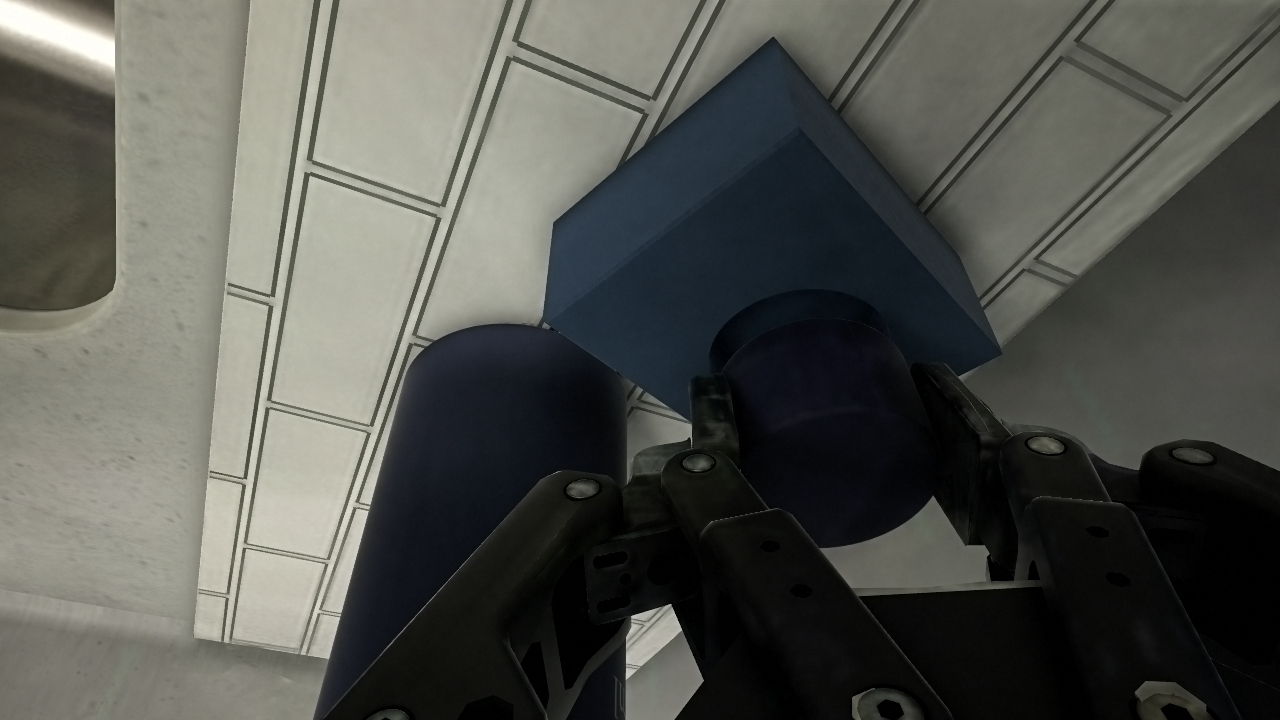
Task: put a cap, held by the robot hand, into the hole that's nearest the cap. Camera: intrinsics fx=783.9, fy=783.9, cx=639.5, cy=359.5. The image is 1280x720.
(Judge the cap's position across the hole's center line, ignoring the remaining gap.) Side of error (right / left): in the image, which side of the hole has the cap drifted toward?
Right
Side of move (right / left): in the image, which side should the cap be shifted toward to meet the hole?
Left
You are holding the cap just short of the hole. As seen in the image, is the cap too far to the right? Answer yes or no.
Yes
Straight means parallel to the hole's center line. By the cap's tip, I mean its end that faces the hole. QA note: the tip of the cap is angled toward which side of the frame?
Left
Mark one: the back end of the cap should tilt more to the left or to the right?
left
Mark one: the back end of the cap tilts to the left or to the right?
right
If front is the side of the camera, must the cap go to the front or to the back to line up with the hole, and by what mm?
To the back, 6 mm.
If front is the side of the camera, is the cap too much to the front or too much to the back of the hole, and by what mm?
Too much to the front, 6 mm.
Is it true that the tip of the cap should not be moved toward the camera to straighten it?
No
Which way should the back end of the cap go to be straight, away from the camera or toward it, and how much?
Away from the camera, 5 degrees.
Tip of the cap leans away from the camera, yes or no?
Yes
